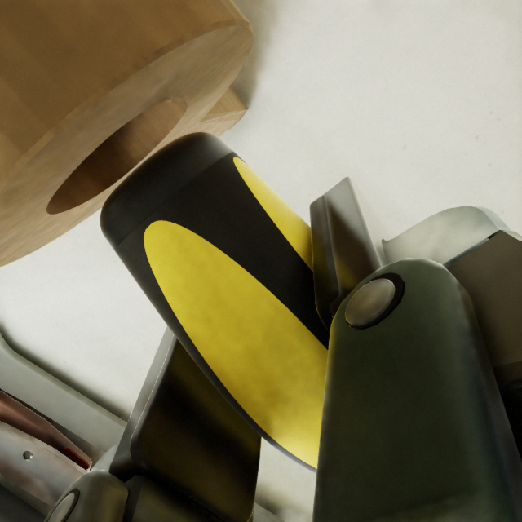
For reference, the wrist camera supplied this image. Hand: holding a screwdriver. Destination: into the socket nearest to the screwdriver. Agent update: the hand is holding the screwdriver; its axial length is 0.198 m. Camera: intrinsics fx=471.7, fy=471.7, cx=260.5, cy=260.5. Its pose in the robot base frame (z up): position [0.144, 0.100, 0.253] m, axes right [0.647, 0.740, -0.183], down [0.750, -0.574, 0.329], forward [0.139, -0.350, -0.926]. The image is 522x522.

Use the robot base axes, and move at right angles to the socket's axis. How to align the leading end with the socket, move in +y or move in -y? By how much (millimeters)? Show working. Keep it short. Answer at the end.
Move right ≈ -2.1 mm, along [0.00, 0.91, -0.41]
Move away from the camera ≈ 6.8 mm, along [0.00, -0.41, -0.91]
y: -2.1 × 0.91 + 6.8 × -0.41 = -4.7 mm
So: -y, 4.7 mm
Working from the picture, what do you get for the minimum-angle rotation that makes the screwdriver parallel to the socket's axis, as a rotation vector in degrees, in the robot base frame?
[0, -1, 1]
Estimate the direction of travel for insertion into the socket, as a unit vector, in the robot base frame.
[-1.00, 0.00, 0.00]
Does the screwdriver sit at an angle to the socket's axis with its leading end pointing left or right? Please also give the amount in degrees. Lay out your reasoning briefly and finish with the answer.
Leading end at [144, 164]
30 mm back along its center line: [267, 307]
If it were straight, that would be at [269, 306]
The difference has a component of 2.1 px left
At about 6.08 px/mm, that's 2.1 / 6.08 = 0.3 mm
Its back end leans asin(0.3 / 30) = 1° that way, so its leading end points right
So: right, 1 deg
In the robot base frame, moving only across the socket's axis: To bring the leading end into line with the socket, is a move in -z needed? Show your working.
Move right ≈ -2.1 mm, along [0.00, 0.91, -0.41]
Move away from the camera ≈ 6.8 mm, along [0.00, -0.41, -0.91]
z: -2.1 × -0.41 + 6.8 × -0.91 = -5.3 mm
So: yes
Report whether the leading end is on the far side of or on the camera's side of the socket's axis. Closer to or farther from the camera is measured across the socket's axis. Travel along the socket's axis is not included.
camera's side
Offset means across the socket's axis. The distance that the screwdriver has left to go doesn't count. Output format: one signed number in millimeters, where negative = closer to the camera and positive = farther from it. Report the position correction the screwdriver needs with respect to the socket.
6.8
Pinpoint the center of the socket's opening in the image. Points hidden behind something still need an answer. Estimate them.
[121, 157]
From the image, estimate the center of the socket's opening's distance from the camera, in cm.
8.5 cm
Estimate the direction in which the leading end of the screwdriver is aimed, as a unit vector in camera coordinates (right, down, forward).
[-0.64, -0.76, -0.15]
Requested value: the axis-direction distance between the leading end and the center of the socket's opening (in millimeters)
4.5 mm
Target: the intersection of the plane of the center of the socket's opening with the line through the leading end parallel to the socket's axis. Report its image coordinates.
[125, 141]
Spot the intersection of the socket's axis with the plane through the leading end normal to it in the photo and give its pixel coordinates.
[139, 177]
